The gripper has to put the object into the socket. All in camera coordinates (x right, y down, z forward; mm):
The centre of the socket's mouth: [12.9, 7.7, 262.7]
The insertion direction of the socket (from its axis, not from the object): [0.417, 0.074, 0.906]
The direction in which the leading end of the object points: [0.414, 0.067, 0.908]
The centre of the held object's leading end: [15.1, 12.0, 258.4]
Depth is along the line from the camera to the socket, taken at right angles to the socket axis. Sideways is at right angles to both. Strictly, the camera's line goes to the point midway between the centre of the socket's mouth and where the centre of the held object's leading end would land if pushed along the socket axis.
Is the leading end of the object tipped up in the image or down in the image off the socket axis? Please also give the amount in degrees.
0°

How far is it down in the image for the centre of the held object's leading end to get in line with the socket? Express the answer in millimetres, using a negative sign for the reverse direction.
-4.1

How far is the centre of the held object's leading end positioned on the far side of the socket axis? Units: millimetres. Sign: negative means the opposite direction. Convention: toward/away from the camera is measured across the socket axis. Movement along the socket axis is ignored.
-4.2
